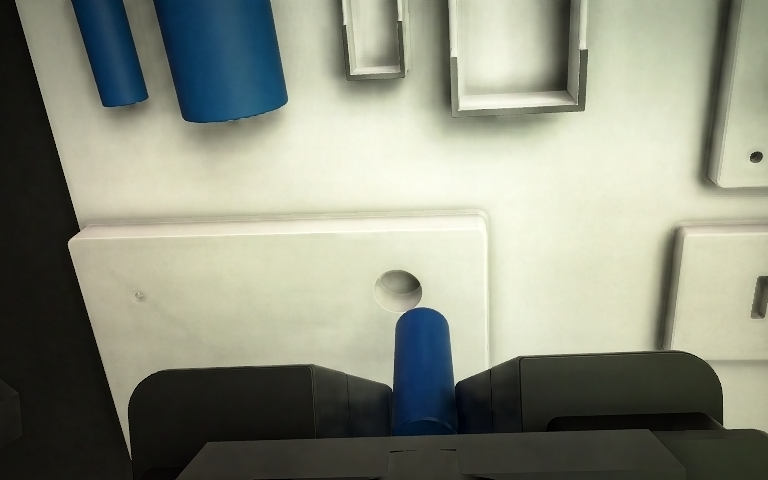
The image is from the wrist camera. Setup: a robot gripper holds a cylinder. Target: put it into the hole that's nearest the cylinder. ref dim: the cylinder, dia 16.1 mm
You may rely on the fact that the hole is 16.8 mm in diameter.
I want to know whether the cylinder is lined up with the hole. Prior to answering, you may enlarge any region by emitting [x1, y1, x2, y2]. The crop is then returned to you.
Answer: [310, 150, 640, 480]
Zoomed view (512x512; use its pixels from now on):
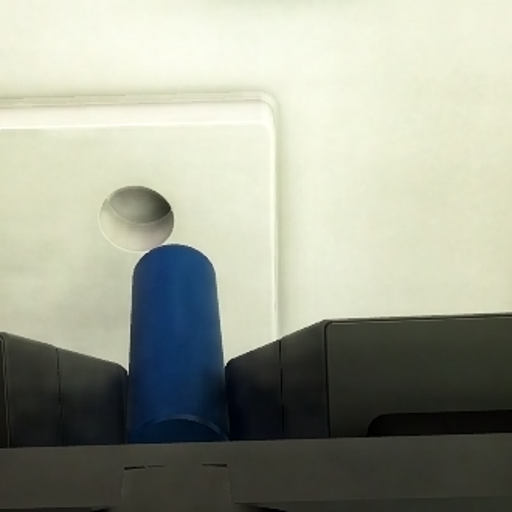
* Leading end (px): [174, 278]
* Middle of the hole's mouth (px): [136, 219]
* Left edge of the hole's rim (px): [99, 214]
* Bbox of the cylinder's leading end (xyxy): [132, 242, 215, 313]
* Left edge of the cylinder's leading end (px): [132, 274]
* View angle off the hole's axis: 29.2 deg
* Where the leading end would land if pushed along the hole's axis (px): [181, 198]
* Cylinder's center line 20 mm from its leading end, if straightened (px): [168, 339]
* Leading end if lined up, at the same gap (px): [121, 301]
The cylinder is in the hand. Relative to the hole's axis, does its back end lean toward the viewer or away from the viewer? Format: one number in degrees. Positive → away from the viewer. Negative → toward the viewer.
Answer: 0.5
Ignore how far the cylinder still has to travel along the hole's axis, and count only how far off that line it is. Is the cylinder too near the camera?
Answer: Yes
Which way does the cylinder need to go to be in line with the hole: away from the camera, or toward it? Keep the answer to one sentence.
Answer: It needs to go away from the camera.
